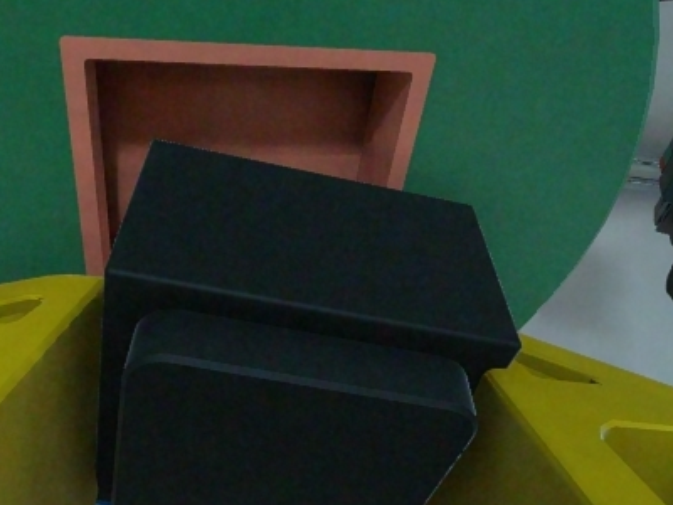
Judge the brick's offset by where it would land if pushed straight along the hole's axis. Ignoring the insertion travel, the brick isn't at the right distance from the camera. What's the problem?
It's too far from the camera.
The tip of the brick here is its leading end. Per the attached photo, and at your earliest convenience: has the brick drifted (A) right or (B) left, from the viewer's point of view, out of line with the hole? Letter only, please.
A
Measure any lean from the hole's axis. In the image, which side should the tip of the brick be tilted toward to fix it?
Left
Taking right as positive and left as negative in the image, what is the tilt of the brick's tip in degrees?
10°
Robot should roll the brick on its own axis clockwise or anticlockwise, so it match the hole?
anticlockwise
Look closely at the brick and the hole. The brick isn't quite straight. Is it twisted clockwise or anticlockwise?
clockwise
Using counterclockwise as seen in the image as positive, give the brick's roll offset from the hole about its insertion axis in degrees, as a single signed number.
-7
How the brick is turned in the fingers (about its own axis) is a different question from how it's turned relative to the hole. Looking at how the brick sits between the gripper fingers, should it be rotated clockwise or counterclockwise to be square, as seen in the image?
Counterclockwise
